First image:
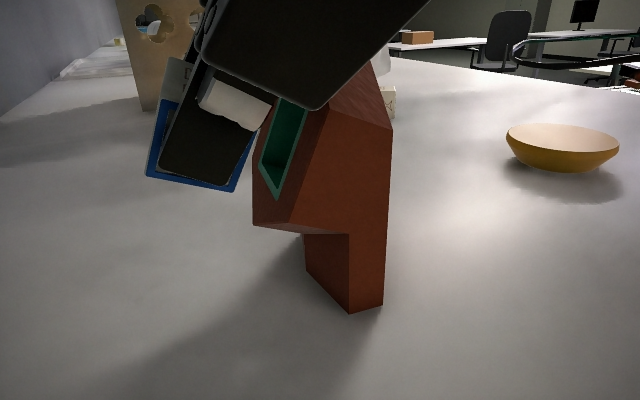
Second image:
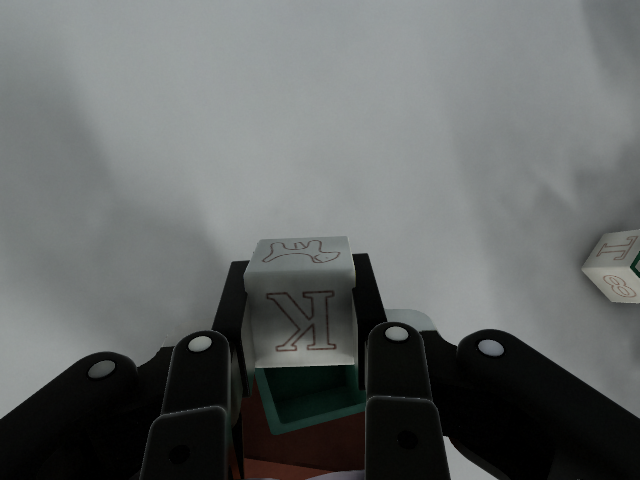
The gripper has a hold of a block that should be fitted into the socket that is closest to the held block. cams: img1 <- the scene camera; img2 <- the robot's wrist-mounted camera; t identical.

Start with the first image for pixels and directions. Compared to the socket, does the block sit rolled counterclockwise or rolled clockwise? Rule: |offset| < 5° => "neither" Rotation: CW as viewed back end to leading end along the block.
Clockwise
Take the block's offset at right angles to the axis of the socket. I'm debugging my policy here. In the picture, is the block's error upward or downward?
Downward
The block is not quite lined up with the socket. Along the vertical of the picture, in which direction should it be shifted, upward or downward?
Upward
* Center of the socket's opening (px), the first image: (280, 138)
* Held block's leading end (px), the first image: (244, 137)
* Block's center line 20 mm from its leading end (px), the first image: (187, 122)
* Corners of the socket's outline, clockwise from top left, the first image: (283, 92), (305, 108), (277, 190), (261, 162)
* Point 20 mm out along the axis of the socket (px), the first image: (229, 123)
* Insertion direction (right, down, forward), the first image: [0.88, 0.19, 0.43]
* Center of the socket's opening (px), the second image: (316, 379)
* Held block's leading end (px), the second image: (306, 339)
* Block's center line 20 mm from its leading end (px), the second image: (303, 283)
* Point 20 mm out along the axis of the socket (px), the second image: (313, 326)
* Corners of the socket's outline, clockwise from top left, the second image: (261, 363), (344, 345), (380, 398), (280, 424)
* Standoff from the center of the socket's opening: 0.0137 m
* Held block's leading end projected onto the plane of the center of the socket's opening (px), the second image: (309, 375)
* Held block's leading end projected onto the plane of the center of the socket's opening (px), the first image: (279, 147)
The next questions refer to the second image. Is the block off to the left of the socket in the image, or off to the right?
It's off to the left.
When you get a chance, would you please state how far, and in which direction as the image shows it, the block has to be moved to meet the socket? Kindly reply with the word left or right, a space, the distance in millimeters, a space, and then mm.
right 2.5 mm
